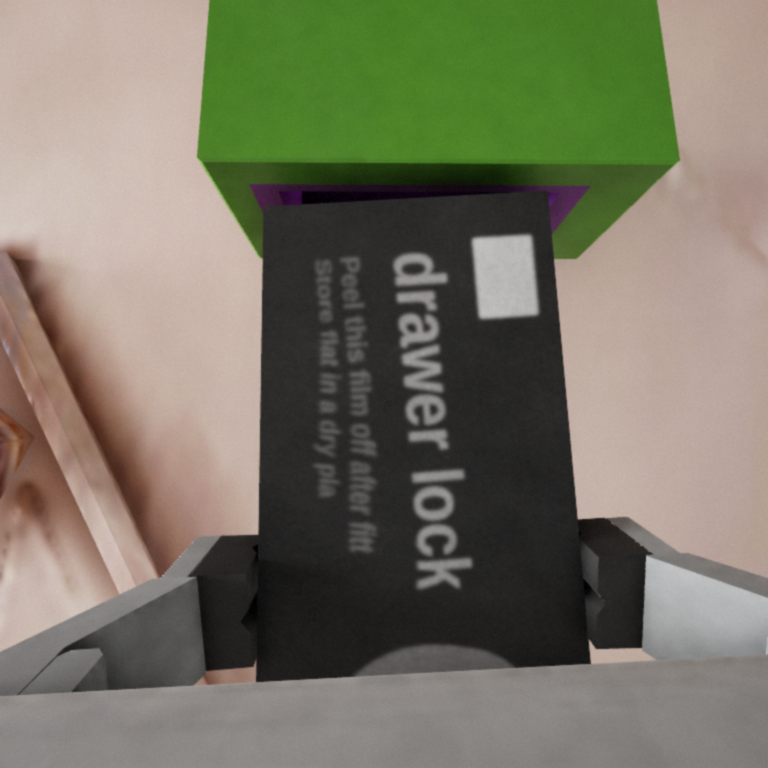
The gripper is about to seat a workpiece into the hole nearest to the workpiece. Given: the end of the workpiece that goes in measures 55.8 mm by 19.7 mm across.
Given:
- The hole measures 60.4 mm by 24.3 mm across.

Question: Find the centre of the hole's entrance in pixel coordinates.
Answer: (414, 223)
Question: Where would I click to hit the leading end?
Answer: (403, 217)
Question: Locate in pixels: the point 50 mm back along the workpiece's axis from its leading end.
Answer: (413, 453)
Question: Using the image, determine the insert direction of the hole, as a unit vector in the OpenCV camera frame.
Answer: [-0.01, -0.99, 0.16]
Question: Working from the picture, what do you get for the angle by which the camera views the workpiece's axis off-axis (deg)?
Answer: 66°
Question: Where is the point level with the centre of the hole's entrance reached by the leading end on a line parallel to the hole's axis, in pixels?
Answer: (402, 193)
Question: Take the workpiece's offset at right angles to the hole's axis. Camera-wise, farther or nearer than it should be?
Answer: Nearer
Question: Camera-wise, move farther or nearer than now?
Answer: Farther
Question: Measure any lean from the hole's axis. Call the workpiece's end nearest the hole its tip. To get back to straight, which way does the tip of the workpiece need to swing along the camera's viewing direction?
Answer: Away from the camera
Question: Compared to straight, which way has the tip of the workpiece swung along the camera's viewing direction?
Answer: Toward the camera
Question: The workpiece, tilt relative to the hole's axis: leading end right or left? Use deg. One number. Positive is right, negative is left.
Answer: -2
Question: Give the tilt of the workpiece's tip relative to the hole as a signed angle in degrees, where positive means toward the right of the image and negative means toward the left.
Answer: -2°
